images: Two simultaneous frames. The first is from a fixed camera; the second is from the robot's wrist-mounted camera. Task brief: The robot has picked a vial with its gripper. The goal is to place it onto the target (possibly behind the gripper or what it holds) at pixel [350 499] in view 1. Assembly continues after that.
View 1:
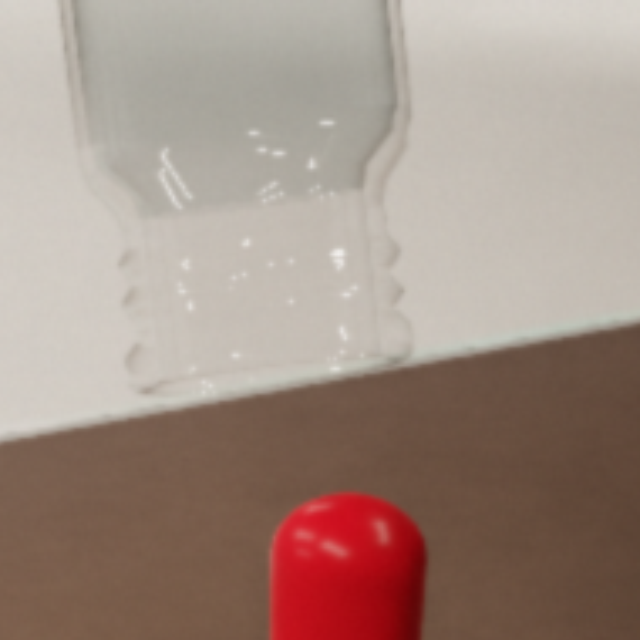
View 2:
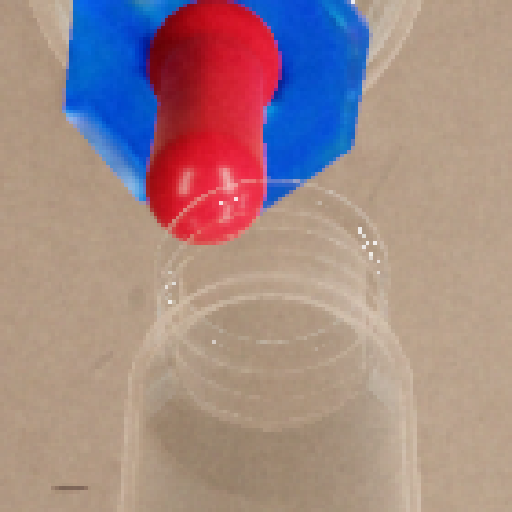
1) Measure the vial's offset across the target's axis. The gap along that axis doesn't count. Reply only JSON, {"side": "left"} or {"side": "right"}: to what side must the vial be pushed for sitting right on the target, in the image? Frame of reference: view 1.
{"side": "right"}
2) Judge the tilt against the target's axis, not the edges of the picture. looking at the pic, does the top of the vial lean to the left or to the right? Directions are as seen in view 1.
left
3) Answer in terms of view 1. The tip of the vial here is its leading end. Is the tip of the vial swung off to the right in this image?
Yes.
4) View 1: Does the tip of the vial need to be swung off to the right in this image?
No.
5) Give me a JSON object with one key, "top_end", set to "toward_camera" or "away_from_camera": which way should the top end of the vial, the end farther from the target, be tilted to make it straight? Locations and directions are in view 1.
{"top_end": "toward_camera"}
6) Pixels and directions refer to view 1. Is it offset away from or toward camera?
Toward
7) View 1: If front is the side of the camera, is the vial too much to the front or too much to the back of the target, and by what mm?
Too much to the front, 3 mm.
